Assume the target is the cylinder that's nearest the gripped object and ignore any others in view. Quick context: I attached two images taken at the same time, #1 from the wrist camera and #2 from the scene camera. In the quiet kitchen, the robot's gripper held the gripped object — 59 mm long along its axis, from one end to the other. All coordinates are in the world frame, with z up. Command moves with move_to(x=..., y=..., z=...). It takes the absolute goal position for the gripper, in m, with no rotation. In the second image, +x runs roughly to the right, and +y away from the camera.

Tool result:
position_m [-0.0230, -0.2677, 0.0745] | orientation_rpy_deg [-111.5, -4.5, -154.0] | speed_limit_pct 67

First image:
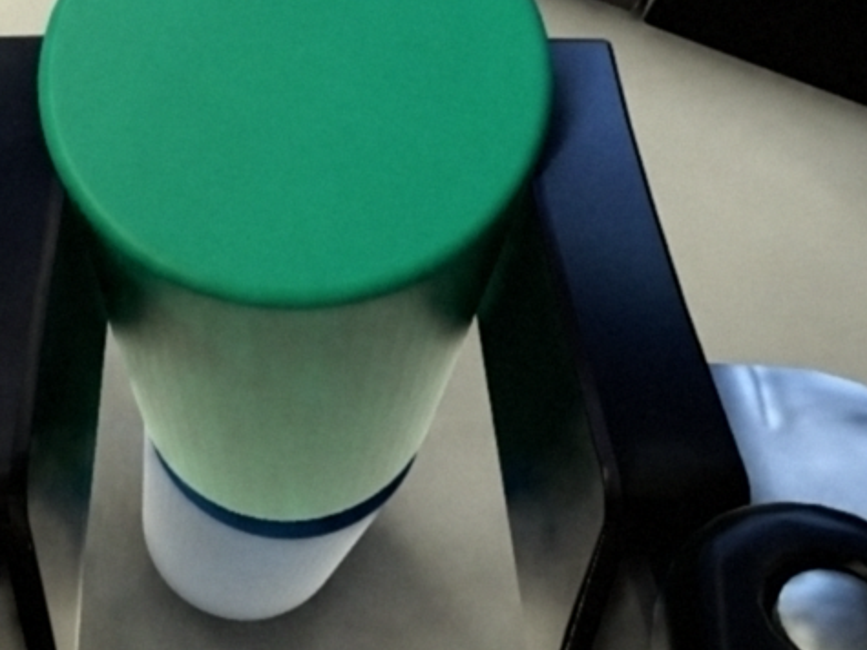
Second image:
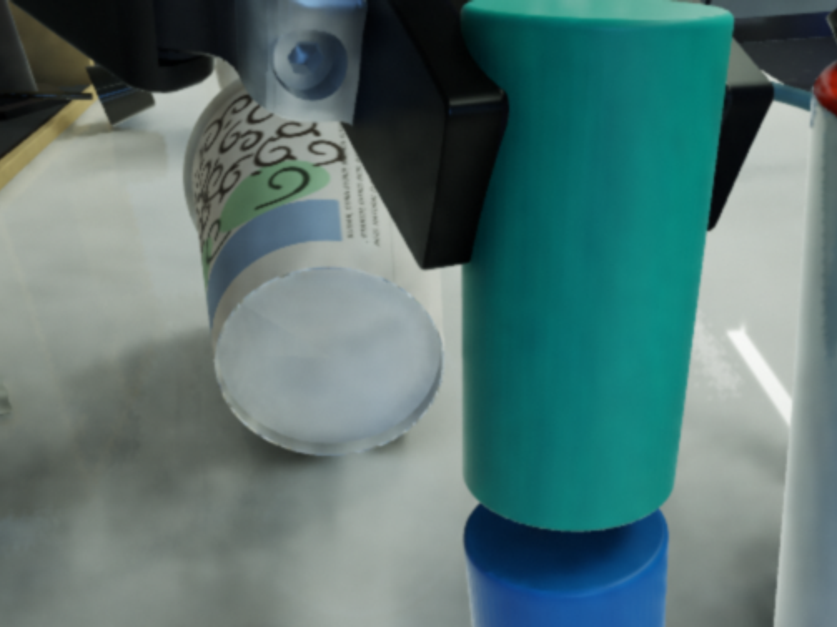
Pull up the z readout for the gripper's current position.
0.0745

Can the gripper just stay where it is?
move_to(x=-0.0230, y=-0.2677, z=0.0745)
